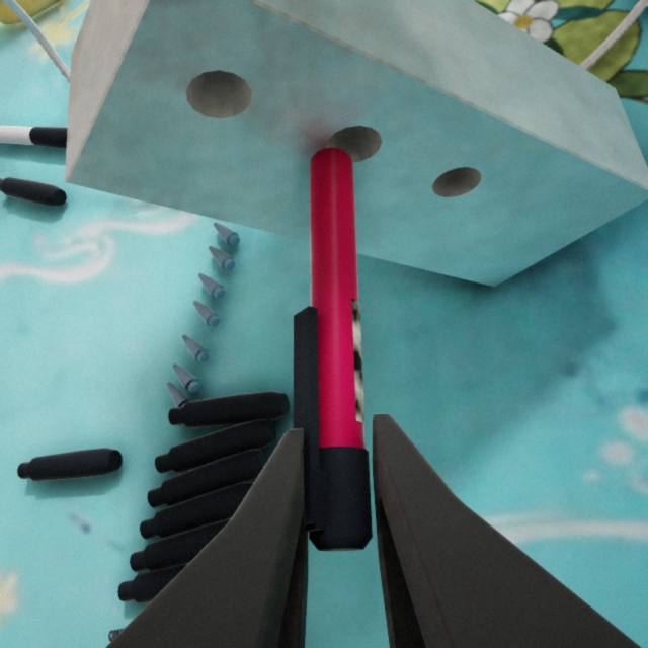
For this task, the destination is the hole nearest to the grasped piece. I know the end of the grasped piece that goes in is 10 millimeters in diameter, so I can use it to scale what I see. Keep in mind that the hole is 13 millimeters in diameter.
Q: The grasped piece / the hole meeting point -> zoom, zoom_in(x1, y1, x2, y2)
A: zoom_in(270, 90, 470, 290)
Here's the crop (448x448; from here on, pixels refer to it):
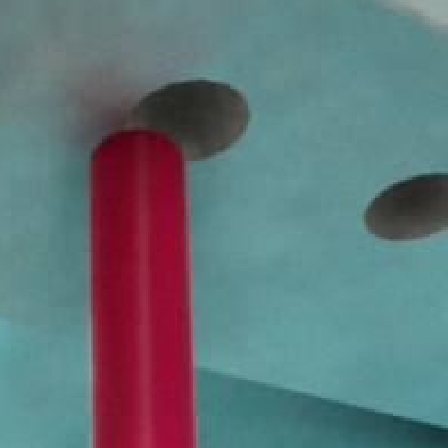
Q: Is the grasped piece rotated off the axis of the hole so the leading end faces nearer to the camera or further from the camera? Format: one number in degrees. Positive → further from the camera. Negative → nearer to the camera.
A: 1
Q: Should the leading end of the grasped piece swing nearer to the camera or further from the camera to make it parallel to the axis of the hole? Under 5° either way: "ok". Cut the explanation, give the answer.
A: ok
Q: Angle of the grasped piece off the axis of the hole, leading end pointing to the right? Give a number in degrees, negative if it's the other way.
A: 6
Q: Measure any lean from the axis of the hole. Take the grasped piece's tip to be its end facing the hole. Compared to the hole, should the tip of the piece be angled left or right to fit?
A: Left.
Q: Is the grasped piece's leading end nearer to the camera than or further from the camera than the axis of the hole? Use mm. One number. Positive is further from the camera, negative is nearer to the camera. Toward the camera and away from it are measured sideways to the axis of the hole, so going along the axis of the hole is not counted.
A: 1
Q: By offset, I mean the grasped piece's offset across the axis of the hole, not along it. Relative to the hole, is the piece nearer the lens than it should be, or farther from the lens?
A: Farther
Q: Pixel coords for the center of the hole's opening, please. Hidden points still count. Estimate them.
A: (187, 123)
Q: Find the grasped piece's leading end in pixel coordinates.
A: (136, 158)
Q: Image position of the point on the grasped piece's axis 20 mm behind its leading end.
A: (140, 326)
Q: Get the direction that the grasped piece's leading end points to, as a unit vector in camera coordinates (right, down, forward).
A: [-0.02, -0.92, 0.40]
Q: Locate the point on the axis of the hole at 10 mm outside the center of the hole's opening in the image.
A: (202, 204)
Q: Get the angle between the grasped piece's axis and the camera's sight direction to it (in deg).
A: 52
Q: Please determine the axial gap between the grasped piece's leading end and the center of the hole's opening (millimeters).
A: 2
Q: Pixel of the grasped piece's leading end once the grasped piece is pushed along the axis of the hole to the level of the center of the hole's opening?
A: (133, 140)
